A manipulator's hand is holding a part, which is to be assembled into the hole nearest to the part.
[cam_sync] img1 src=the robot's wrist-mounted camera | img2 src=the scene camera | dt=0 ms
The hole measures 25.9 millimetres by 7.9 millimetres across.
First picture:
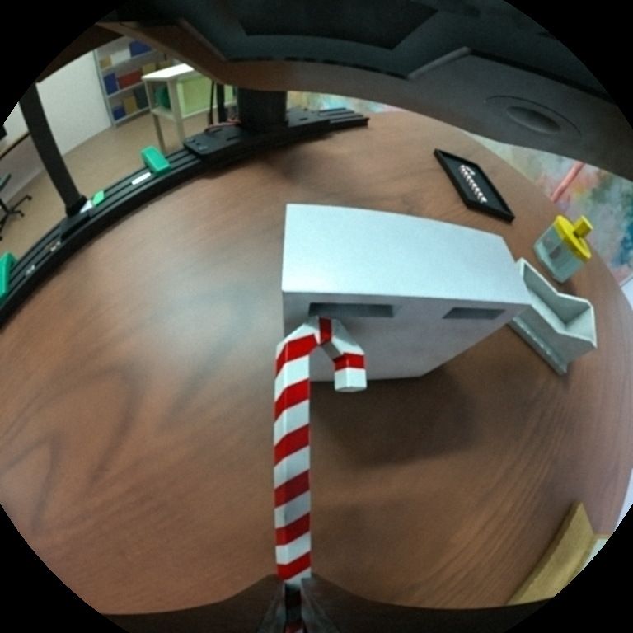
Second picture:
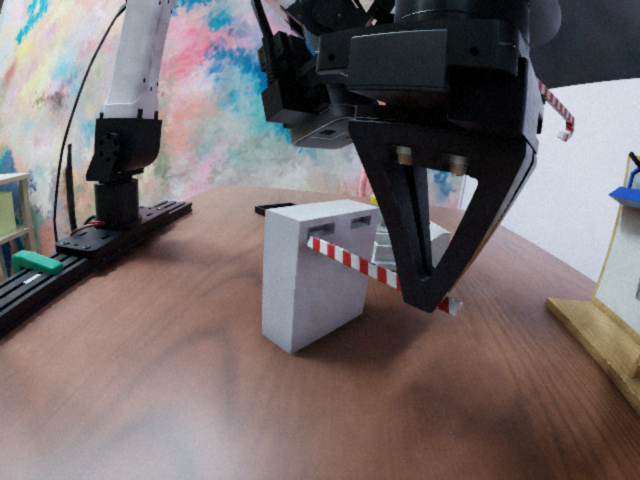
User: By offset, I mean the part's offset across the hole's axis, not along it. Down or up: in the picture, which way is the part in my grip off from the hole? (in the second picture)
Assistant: down
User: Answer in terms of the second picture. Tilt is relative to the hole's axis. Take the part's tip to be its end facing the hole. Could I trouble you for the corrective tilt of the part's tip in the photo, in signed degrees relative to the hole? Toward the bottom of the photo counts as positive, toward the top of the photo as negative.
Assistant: +3°
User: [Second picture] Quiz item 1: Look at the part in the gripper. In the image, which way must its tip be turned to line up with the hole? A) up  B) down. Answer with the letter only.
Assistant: B
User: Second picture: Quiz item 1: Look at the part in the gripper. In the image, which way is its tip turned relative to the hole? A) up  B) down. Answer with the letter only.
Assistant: A
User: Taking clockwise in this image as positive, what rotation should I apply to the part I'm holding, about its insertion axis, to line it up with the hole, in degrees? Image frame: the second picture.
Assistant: -24°
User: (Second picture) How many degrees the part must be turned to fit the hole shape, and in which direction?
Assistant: 24° counterclockwise
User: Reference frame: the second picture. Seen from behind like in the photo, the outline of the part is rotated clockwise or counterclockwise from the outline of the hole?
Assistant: clockwise
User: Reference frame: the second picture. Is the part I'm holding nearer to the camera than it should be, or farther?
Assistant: It's nearer than it should be.
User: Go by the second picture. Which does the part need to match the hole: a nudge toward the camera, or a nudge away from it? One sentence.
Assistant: It needs a nudge away from the camera.
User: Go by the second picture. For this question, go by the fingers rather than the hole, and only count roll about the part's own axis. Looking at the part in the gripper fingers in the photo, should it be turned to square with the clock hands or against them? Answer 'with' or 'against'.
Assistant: against
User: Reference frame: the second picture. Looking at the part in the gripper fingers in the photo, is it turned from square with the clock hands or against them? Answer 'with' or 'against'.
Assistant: with
